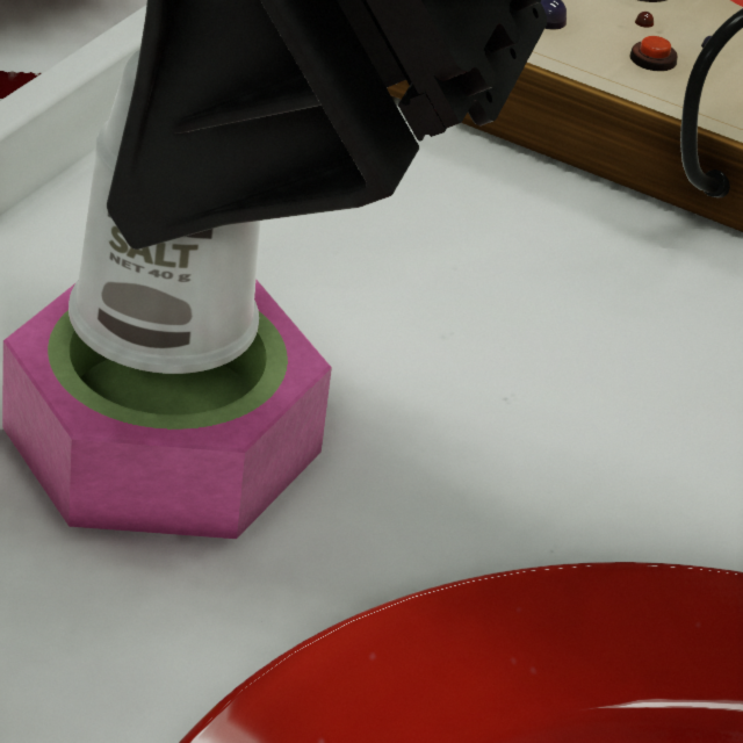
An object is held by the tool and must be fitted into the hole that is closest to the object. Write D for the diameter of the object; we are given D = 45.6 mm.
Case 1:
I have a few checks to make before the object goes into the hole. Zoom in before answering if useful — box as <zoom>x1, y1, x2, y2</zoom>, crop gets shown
<zoom>0, 140, 380, 520</zoom>
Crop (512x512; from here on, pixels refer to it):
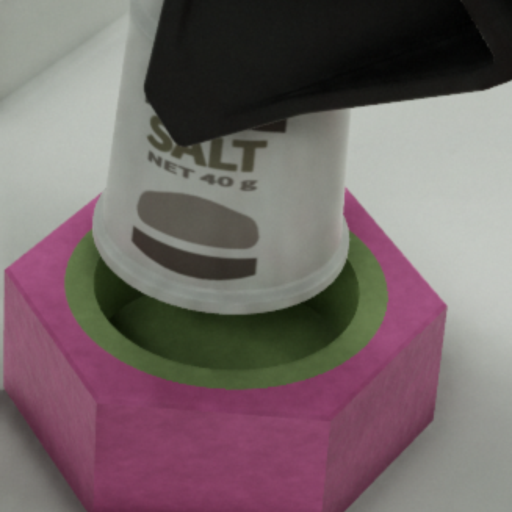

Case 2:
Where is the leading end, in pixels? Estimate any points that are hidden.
(220, 237)

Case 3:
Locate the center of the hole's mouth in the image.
(227, 285)

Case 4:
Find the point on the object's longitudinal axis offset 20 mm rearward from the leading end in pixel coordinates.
(230, 145)

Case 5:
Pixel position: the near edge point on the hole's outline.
(221, 369)

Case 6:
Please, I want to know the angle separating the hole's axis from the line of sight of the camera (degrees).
52°

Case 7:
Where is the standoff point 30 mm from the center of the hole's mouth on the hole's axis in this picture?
(236, 147)

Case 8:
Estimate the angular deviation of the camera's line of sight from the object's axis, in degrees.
54°

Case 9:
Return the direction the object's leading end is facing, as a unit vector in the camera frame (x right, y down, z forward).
[-0.14, 0.79, 0.60]

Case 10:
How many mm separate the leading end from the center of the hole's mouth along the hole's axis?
4.1 mm

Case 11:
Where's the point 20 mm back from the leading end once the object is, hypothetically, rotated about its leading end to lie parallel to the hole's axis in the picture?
(226, 146)

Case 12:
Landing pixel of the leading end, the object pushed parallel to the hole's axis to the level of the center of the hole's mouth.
(219, 255)

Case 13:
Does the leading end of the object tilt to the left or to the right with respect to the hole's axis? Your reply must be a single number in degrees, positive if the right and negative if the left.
-2

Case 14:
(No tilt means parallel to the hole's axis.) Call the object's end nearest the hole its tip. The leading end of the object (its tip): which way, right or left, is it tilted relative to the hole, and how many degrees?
Left, 2°

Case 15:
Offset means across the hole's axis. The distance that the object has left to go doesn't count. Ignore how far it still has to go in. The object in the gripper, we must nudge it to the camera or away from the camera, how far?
To the camera, 8.5 mm.

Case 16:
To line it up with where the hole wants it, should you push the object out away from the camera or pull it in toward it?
Pull in

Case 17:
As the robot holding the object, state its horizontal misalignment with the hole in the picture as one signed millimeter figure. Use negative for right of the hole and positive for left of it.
+1.7 mm

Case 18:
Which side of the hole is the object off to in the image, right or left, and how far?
Left, 1.7 mm

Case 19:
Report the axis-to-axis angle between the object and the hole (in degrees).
2°
